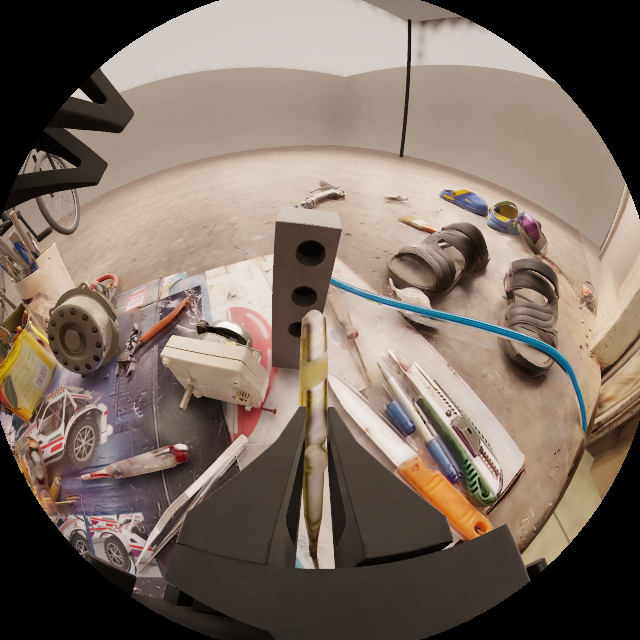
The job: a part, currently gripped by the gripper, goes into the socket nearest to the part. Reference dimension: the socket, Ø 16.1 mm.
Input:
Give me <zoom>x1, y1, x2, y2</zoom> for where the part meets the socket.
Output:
<zoom>220, 250, 360, 390</zoom>
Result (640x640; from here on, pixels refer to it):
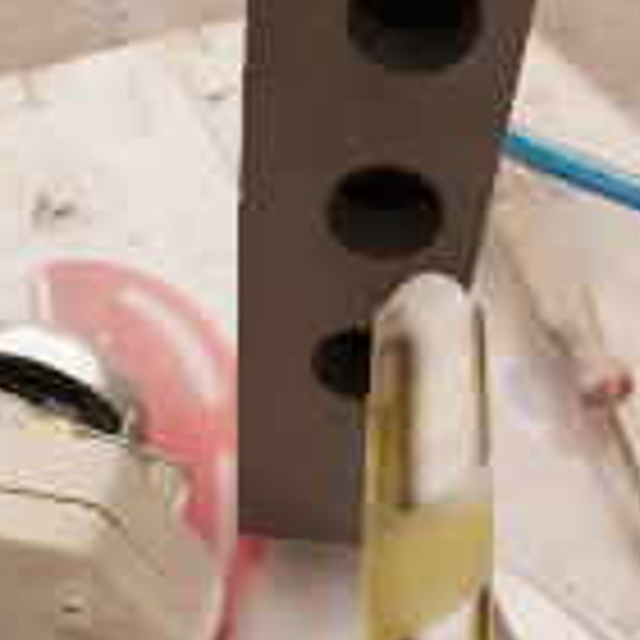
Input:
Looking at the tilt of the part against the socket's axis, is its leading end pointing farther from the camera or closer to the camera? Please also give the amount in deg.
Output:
16.3° closer
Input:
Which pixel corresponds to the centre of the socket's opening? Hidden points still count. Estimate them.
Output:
[384, 214]
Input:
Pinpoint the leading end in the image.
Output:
[432, 285]
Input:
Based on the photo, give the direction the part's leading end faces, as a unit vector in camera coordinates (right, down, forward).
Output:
[0.00, -0.87, 0.49]
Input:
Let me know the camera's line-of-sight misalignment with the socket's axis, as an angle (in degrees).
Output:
39.0
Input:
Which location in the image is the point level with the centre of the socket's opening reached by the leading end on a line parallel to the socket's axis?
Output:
[432, 213]
